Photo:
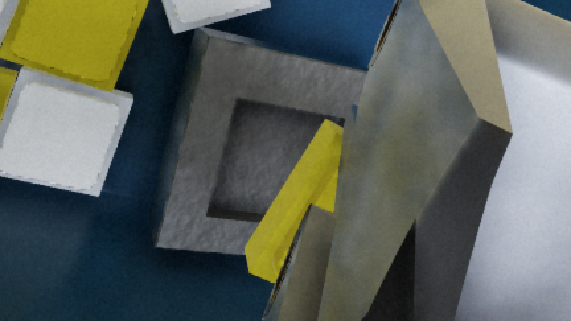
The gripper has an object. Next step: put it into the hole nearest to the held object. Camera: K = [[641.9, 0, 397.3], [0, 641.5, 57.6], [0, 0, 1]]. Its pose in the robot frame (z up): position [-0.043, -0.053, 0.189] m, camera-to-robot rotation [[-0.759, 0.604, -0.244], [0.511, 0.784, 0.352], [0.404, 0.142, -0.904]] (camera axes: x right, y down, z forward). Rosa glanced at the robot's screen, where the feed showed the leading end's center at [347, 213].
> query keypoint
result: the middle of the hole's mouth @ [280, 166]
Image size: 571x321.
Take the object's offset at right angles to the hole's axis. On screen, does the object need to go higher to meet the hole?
No

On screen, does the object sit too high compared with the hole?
Yes

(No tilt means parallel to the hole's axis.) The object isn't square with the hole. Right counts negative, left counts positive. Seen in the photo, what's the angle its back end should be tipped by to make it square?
-5°

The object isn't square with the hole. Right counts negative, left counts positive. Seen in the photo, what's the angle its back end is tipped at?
5°

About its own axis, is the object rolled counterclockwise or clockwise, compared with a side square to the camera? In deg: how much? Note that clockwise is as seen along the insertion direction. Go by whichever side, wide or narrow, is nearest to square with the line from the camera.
Counterclockwise, 31 degrees

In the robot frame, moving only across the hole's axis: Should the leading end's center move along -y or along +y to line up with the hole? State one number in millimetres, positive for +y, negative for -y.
8.8

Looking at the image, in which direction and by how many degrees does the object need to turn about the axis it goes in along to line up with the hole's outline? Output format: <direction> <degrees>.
counterclockwise 16

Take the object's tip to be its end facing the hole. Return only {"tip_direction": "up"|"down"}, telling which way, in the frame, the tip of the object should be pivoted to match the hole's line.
{"tip_direction": "down"}

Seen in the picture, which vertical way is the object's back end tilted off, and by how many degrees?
Down, 4°

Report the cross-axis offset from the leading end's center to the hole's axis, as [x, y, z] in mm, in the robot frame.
[4.5, 8.8, 0.0]

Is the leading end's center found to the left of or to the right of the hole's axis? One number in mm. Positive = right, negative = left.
-1.2

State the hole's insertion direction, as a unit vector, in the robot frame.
[0.00, 0.00, -1.00]

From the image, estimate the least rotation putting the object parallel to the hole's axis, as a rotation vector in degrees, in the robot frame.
[0, -7, 0]
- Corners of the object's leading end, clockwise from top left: [325, 117], [442, 181], [367, 300], [243, 248]
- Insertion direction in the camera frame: [-0.40, -0.14, 0.90]
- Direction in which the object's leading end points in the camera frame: [-0.32, -0.22, 0.92]
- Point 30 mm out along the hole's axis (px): [307, 199]
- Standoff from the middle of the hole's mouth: 65.4 mm
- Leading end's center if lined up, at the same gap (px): [353, 256]
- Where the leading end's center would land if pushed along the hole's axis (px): [275, 135]
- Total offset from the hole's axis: 9.9 mm
